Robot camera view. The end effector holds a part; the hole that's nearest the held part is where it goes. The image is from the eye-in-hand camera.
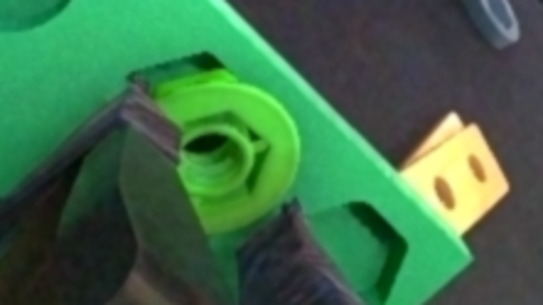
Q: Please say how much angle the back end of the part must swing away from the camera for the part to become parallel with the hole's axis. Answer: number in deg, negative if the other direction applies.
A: -7.1
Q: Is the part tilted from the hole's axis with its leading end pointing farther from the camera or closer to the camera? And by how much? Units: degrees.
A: closer, 7.1 deg
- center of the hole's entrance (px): [184, 124]
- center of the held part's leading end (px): [201, 126]
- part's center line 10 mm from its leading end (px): [208, 155]
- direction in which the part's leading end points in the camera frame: [-0.17, -0.40, 0.90]
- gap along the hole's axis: 2.1 mm
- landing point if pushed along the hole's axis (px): [200, 121]
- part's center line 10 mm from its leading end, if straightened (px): [207, 149]
